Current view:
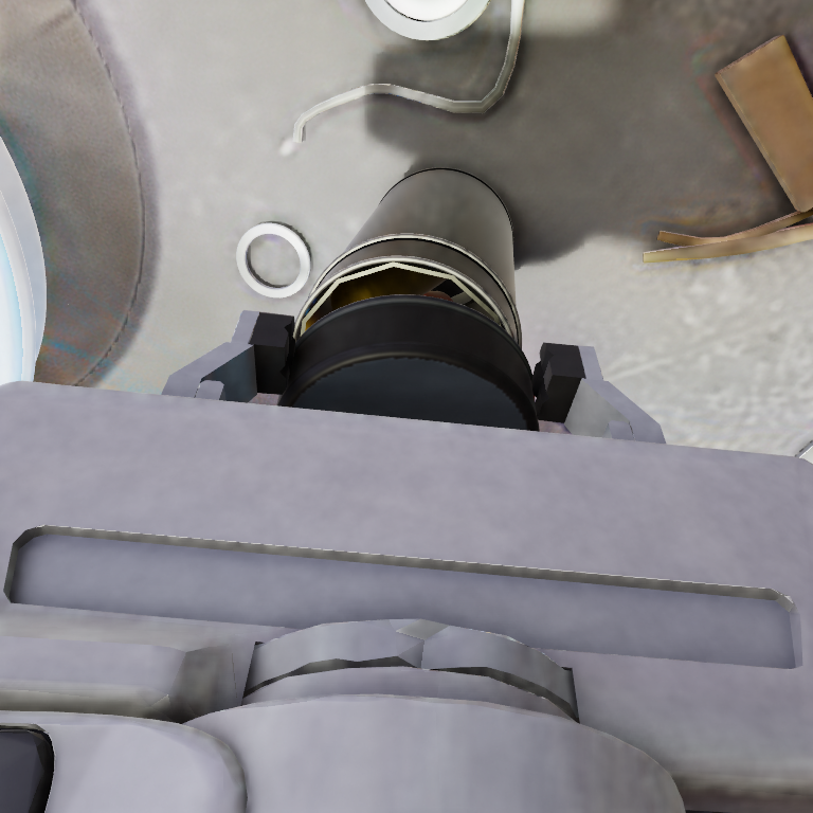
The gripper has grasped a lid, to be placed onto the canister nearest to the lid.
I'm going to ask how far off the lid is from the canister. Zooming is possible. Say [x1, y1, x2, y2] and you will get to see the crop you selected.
[240, 110, 670, 540]
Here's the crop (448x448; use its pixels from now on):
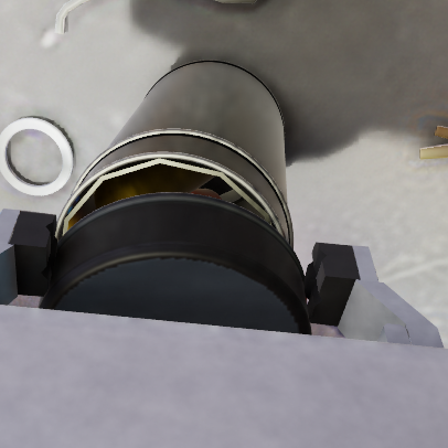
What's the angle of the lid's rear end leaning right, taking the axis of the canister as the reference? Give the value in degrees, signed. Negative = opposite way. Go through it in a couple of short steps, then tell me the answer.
Leading end at x=173, y=302
10 mm back along its center line: x=173, y=324
If it were straight, that would be at x=169, y=317
The difference has a component of 5.5 px right
At about 3.29 px/mm, that's 5.5 / 3.29 = 1.7 mm
Its rear end leans asin(1.7 / 10) = 10° that way, so its leading end points left
Final answer: +10
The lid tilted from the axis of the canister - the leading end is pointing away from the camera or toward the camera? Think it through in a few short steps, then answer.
Leading end at x=173, y=302
10 mm back along its center line: x=173, y=324
If it were straight, that would be at x=169, y=317
The difference has a component of 6.1 px away from the camera
At about 2.83 px/mm, that's 6.1 / 2.83 = 2.2 mm
Its rear end leans asin(2.2 / 10) = 13° that way, so its leading end points toward the camera
Final answer: Toward
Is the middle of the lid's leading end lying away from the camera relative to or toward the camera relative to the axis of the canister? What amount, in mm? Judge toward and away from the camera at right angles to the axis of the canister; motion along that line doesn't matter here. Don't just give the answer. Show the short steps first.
Leading end at x=173, y=302, canister at x=168, y=271
Gap along the axis ≈ 12.8 mm
Pushed straight on, it lands at x=178, y=284
Its miss has a component of 8.7 px away from the camera
Scale that way ≈ 2.69 px/mm
Offset = 8.7 / 2.69 = 3.2 mm
Final answer: Away, 3.2 mm
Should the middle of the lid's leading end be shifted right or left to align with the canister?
Left
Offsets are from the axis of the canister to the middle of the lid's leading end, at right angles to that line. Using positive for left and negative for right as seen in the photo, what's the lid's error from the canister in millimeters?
-4.5 mm
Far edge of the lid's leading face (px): x=143, y=384
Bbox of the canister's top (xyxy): [50, 152, 291, 372]
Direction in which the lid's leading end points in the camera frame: [0.02, -0.69, 0.73]
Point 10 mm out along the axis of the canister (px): x=164, y=285
